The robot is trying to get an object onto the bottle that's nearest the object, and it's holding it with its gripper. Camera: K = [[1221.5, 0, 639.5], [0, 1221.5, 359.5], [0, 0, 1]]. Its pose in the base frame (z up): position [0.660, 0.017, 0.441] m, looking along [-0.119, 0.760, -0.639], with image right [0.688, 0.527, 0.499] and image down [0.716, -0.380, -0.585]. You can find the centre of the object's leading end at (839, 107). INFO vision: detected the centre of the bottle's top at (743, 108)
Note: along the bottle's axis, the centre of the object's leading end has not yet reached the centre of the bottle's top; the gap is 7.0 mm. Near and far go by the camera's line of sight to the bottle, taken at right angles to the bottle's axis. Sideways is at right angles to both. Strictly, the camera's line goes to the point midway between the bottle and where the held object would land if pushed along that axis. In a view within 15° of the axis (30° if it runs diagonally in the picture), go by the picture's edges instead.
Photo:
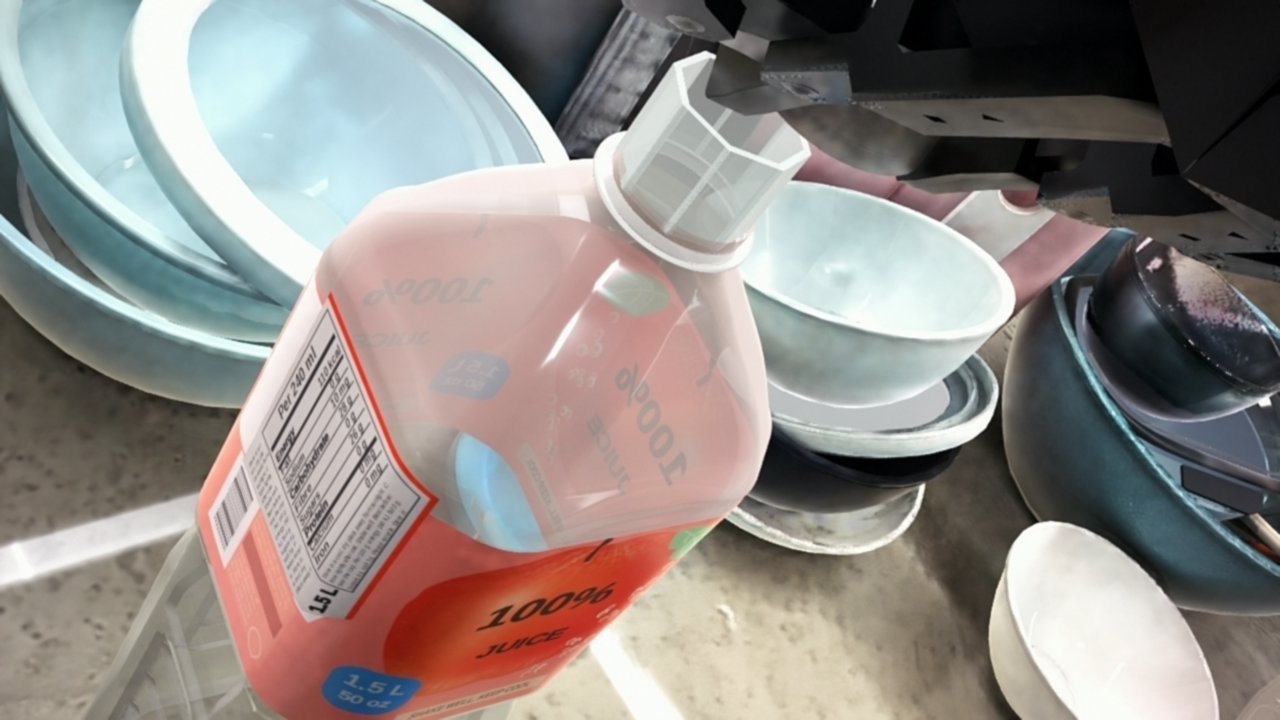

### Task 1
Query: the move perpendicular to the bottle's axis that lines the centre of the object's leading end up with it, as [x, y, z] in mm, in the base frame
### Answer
[-10.4, -10.4, 0.0]

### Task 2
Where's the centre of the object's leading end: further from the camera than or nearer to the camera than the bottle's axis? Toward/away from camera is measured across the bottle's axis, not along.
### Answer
Further

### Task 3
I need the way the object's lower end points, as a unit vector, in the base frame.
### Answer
[0.07, 0.04, -1.00]
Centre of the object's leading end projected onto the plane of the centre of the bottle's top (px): (814, 137)
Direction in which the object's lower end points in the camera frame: [-0.43, 0.62, 0.66]
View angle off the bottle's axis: 62°
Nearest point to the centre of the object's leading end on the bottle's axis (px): (767, 77)

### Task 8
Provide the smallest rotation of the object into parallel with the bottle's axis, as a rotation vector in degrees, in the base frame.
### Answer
[-2, 4, 0]

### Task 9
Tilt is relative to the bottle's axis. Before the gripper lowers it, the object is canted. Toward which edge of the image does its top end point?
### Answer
Left

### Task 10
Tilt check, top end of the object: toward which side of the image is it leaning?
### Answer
Left
